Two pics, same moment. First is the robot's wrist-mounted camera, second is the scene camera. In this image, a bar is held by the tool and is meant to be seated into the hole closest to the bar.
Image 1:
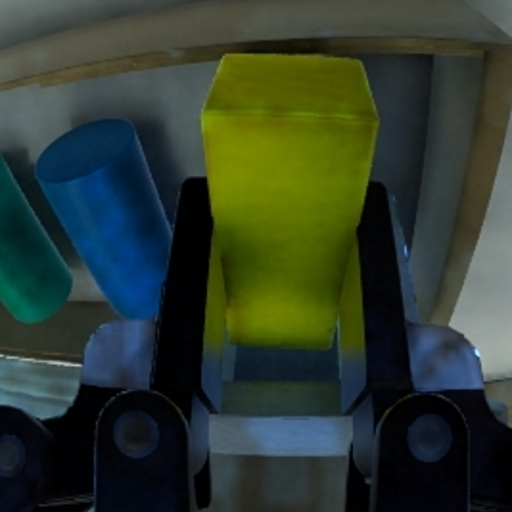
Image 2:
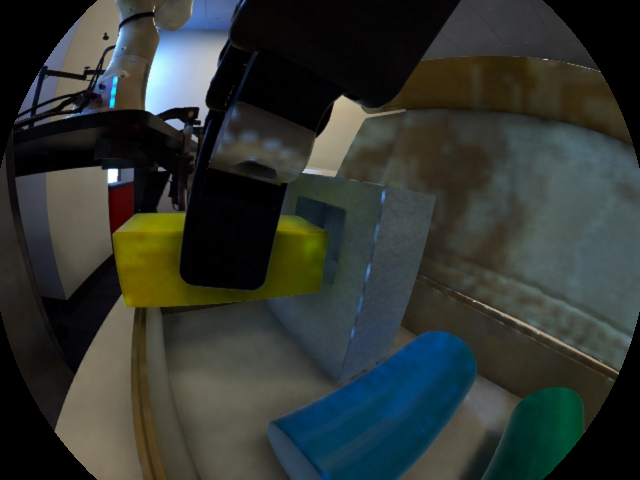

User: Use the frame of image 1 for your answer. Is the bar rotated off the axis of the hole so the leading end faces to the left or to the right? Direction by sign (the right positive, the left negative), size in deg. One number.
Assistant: -6
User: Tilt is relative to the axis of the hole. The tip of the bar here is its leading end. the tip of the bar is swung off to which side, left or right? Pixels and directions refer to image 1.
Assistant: left
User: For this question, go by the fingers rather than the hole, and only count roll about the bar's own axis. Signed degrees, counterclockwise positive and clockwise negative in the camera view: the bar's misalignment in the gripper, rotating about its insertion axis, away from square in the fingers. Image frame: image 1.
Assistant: -2°
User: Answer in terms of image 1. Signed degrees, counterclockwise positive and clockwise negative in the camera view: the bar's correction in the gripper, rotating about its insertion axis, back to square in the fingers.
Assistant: 2°
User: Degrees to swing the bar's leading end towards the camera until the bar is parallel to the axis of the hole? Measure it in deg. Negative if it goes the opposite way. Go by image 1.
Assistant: 2
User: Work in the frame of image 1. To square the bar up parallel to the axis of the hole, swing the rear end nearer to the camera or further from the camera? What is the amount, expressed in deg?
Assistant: further, 2 degrees
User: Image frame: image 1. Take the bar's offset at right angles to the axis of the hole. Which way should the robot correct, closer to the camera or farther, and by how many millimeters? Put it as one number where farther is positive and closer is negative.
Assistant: -5.1 mm
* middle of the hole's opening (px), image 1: (281, 333)
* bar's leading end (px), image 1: (281, 312)
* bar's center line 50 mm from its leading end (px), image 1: (289, 136)
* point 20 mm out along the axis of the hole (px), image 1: (273, 281)
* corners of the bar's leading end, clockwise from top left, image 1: (237, 276), (328, 280), (330, 351), (228, 347)
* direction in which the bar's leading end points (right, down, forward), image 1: [-0.01, 0.67, 0.74]
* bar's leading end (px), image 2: (308, 251)
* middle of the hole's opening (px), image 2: (313, 236)
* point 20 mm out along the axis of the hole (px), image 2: (260, 240)
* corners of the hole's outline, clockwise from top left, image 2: (297, 195), (346, 209), (333, 287), (290, 256)
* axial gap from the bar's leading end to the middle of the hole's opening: 1.5 mm
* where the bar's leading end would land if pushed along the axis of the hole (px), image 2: (311, 250)
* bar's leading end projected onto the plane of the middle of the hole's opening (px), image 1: (282, 315)
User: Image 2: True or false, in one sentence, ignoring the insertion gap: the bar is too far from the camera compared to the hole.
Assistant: True, it is too far from the camera.
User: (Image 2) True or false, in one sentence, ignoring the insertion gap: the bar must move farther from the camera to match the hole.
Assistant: False, it must not move farther from the camera.
